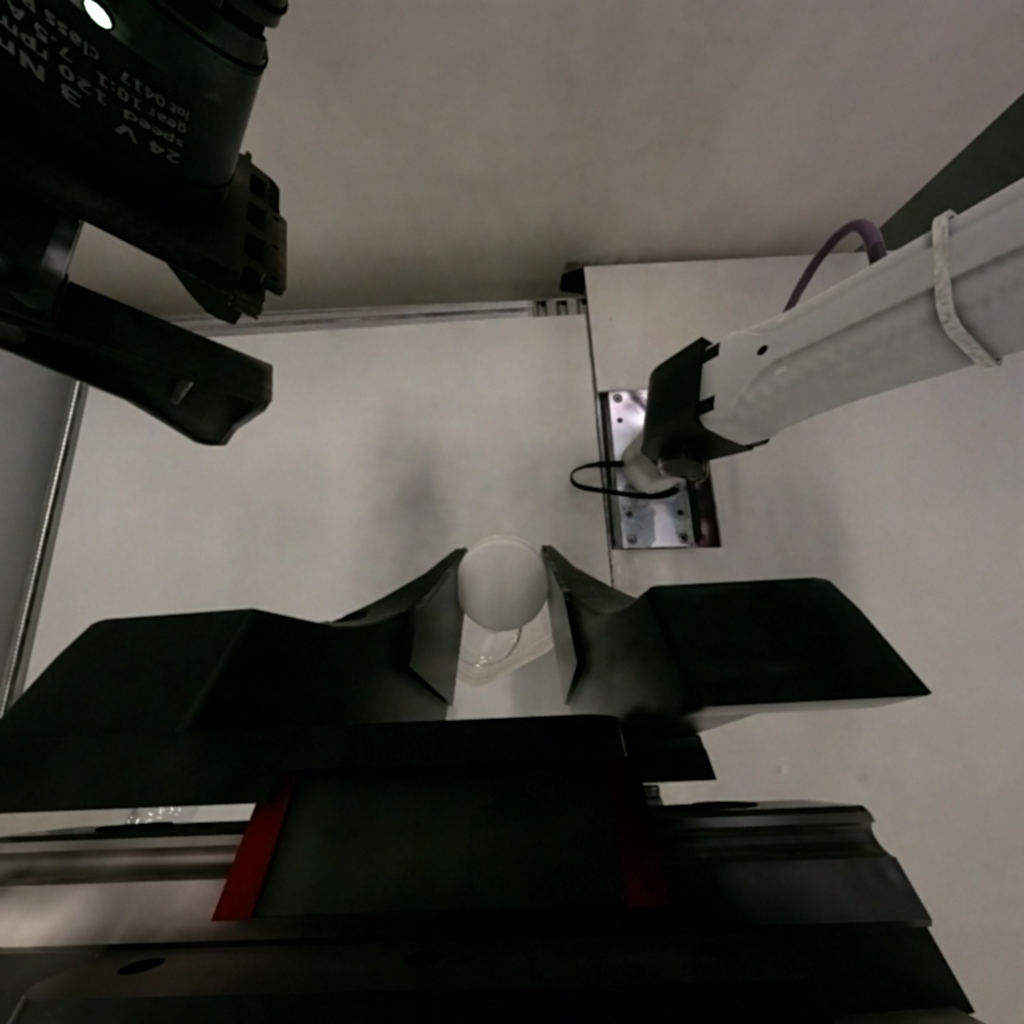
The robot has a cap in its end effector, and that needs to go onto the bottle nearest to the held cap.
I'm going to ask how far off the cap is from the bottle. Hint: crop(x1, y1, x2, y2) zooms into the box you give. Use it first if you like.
crop(340, 420, 640, 720)
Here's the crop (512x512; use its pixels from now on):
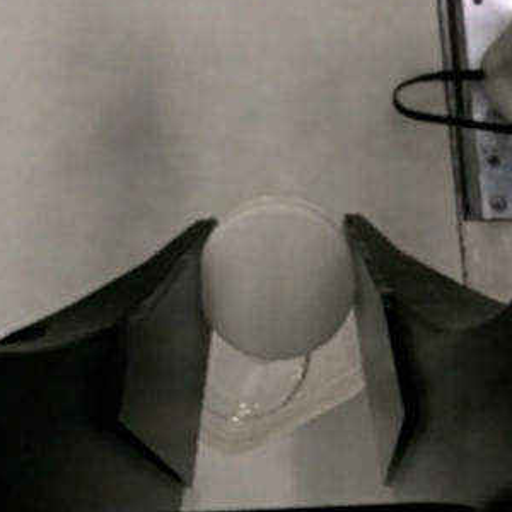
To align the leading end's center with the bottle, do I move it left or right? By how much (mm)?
left, 12 mm
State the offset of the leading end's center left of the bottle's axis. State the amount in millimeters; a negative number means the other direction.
-12
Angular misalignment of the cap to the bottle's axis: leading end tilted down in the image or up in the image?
up
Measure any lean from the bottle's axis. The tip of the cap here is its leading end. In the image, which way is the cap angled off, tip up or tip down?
Tip up
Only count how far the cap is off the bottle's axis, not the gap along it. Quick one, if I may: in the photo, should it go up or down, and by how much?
Down, 23 mm
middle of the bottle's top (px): [236, 355]
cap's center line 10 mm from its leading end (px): [276, 279]
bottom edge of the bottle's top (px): [235, 425]
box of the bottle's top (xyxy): [171, 289, 301, 425]
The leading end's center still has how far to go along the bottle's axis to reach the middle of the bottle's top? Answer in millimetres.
Can't tell exactly from nearly end-on: about 0 to 16 mm. A look from the side would help.
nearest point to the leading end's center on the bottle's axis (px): [232, 362]
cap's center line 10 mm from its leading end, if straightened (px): [276, 271]
